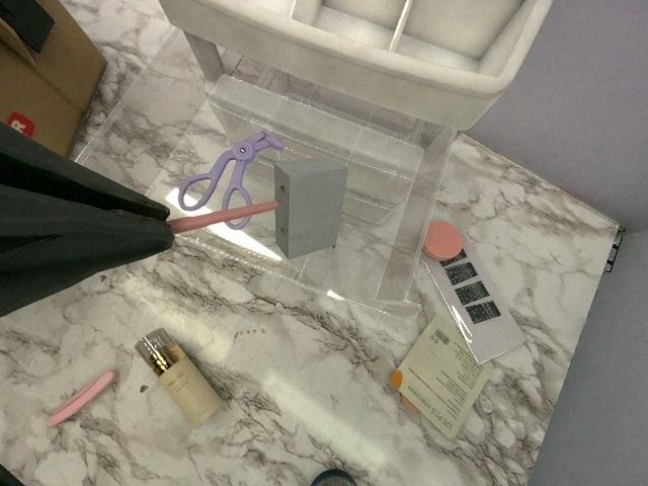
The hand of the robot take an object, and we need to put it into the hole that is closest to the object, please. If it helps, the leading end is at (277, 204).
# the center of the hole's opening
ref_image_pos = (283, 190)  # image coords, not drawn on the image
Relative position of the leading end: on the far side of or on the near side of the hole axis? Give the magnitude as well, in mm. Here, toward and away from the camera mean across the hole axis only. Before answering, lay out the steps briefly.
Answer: Leading end at (277, 204), hole at (283, 190)
Gap along the axis ≈ 5.3 mm
Pushed straight in, it lands at (286, 202)
Its miss has a component of 0.7 px to the near side
Scale that way ≈ 0.67 px/mm
Offset = 0.7 / 0.67 = 1.0 mm
Answer: 1.0 mm to the near side
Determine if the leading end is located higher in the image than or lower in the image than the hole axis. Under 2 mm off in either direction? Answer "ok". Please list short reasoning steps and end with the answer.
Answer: Leading end at (277, 204), hole at (283, 190)
Gap along the axis ≈ 5.3 mm
Pushed straight in, it lands at (286, 202)
Its miss has a component of 12.3 px toward the bottom of the picture
Scale that way ≈ 1.75 px/mm
Offset = 12.3 / 1.75 = 7.0 mm
Answer: lower
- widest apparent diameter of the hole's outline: 12 px
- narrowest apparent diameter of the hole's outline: 4 px
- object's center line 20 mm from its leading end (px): (243, 211)
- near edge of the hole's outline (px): (285, 190)
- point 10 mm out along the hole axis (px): (266, 193)
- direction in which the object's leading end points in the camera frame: [0.83, -0.28, 0.49]
